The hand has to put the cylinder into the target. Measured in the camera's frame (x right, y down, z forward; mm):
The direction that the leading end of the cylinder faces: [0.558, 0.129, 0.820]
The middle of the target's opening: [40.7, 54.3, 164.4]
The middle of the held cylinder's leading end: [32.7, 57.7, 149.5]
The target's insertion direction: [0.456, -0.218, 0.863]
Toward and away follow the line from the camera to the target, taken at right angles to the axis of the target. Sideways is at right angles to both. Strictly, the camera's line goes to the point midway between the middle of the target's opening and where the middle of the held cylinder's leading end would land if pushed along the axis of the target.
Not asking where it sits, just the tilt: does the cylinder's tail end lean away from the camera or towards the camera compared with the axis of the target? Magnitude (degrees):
towards, 16°
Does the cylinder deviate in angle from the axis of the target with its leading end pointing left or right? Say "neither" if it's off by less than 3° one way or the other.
right
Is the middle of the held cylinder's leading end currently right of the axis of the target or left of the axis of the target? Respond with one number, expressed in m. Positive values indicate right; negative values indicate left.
0.000
